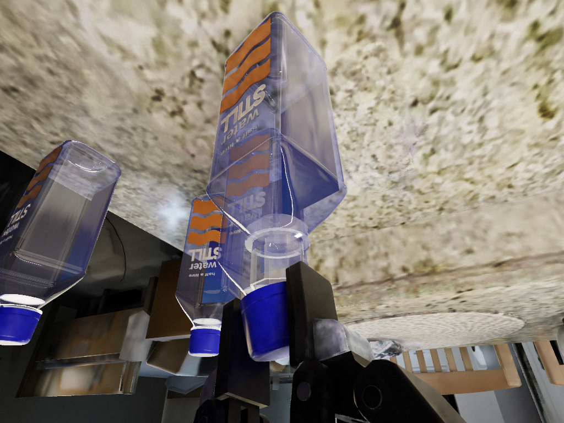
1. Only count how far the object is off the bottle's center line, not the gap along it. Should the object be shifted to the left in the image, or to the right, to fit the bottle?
It should be shifted to the right.
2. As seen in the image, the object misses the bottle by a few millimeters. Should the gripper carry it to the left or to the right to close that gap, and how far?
To the right, 0.8 mm
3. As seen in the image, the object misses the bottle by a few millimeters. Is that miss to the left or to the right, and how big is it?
To the left, 0.8 mm
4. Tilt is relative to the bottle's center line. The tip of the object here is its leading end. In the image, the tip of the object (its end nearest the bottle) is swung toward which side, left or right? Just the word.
left
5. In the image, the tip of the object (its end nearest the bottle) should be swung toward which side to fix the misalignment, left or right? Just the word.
right
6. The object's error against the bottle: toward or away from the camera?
Toward
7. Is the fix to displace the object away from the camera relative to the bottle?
Yes
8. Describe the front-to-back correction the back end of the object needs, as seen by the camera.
Leaning away from the camera
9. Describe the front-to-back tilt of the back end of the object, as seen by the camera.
Leaning toward the camera
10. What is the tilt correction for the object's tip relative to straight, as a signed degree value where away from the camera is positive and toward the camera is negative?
-1.9°
